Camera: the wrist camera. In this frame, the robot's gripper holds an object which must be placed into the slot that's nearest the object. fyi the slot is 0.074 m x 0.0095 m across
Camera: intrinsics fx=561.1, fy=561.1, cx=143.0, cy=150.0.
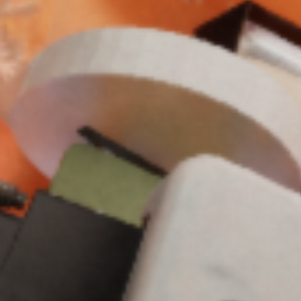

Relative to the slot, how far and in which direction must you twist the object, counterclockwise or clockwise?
Twist it 15° clockwise.
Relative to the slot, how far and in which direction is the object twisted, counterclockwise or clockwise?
It's twisted 15° counterclockwise.
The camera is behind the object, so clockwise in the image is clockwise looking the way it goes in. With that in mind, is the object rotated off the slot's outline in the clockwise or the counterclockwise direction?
It's rotated off in the counterclockwise direction.
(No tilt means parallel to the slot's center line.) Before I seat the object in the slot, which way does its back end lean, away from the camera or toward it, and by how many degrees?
Toward the camera, by 12 degrees.
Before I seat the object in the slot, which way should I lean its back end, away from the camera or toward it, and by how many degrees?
Away from the camera, by 12 degrees.
